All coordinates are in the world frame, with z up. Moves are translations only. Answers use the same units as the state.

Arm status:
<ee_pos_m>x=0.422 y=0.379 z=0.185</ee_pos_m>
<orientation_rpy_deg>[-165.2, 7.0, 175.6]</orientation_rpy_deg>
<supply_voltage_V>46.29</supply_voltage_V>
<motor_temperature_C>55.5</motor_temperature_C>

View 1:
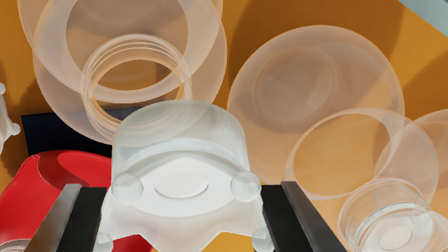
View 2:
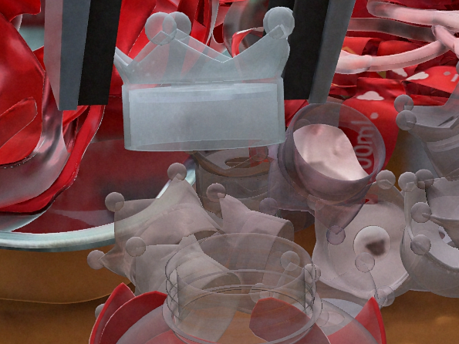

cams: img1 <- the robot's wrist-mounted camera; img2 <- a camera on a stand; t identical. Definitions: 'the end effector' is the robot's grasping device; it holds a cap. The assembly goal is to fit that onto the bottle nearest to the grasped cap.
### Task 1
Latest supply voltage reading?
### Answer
46.29 V
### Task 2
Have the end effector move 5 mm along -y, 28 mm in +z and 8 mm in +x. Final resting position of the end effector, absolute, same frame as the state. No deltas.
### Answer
x=0.430 y=0.374 z=0.213
